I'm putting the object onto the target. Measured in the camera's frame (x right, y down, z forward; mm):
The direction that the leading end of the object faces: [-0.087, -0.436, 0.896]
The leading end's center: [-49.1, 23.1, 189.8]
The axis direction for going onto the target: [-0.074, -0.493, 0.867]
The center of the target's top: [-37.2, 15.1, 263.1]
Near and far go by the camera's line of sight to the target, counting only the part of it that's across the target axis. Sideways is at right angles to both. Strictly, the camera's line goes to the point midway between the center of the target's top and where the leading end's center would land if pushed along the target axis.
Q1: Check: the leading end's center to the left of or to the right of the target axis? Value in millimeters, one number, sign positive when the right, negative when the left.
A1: -23

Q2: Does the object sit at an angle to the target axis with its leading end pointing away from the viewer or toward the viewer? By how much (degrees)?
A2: 4° away

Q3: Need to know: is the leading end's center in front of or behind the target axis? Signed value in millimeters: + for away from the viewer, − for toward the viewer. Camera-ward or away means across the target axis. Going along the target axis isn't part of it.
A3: -25
